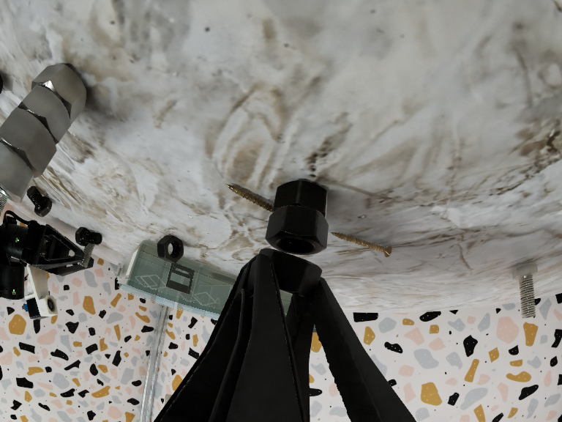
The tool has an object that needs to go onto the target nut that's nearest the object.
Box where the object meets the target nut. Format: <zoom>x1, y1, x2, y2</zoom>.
<zoom>250, 190, 380, 320</zoom>
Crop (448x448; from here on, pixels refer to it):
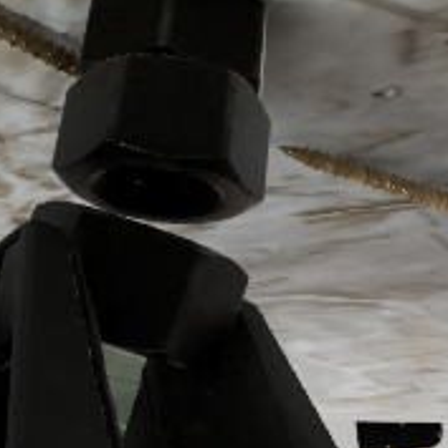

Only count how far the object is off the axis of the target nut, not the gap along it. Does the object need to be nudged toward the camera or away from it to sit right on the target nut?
Away from it

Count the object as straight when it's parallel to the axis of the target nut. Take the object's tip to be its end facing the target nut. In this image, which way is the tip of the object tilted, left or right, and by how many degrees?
Right, 11 degrees

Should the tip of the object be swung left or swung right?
It should be swung left.

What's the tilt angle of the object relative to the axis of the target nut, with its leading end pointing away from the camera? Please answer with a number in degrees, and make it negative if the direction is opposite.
-12

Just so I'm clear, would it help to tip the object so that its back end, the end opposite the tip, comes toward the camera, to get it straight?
Yes

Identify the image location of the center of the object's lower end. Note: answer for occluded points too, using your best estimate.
(145, 232)

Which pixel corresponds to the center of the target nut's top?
(156, 194)

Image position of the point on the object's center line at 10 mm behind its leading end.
(113, 321)

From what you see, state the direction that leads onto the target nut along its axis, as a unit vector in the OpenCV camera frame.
[0.16, -0.87, 0.46]

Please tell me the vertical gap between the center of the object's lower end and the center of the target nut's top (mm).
5.0

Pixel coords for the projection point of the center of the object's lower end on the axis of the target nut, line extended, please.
(149, 237)

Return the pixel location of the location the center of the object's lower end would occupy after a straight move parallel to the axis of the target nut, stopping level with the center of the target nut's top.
(152, 189)

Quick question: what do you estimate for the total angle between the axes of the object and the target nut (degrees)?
16
